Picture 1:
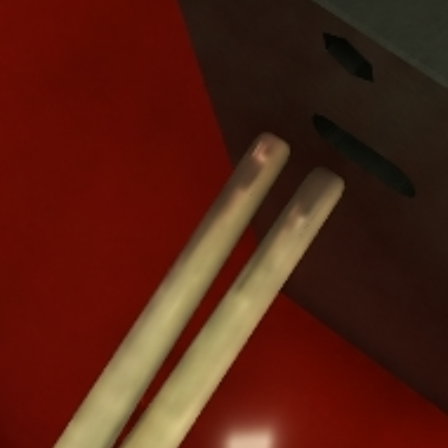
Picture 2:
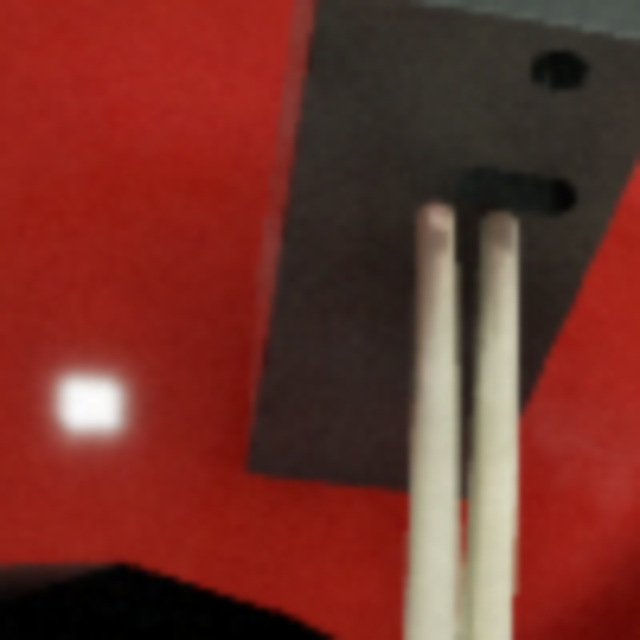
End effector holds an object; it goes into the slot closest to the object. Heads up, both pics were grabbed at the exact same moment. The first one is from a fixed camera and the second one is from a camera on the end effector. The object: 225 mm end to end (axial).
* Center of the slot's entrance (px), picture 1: (363, 156)
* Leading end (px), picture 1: (305, 155)
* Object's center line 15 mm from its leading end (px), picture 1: (224, 281)
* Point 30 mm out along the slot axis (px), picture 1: (163, 386)
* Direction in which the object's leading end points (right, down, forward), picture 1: [0.54, -0.84, -0.01]
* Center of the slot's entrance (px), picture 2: (516, 191)
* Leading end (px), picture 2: (467, 210)
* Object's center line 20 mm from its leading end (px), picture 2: (466, 385)
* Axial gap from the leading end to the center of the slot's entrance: 3.0 mm
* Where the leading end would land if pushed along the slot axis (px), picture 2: (466, 190)
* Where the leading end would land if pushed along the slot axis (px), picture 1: (324, 133)

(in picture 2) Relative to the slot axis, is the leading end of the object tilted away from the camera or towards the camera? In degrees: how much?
18 deg towards

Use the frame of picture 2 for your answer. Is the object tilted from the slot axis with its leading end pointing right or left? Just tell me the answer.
Right

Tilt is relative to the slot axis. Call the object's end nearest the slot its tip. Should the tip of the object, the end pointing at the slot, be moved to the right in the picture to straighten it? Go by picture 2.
No

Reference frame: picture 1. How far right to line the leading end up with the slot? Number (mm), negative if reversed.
4.4

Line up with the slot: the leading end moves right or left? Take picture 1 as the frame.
Right

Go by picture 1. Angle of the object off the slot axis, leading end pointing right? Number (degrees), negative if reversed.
-8

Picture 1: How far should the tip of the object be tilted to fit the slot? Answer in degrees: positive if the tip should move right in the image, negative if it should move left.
+8°

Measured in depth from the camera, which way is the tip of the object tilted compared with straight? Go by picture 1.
Toward the camera
